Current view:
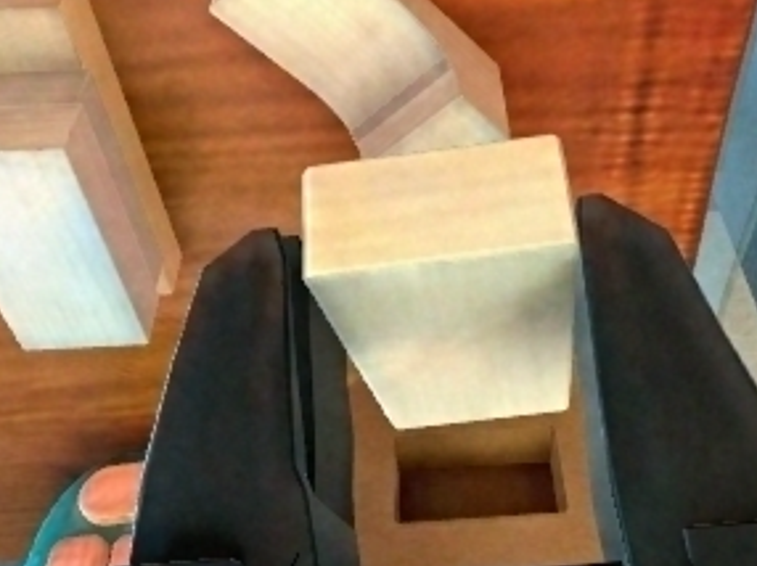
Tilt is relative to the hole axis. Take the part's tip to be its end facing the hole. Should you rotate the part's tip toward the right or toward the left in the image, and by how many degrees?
Toward the left, 4.3°

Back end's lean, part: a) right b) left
b

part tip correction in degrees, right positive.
-4.3

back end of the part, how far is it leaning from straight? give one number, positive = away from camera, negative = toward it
-15.6°

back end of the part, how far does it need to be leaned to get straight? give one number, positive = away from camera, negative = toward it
+15.6°
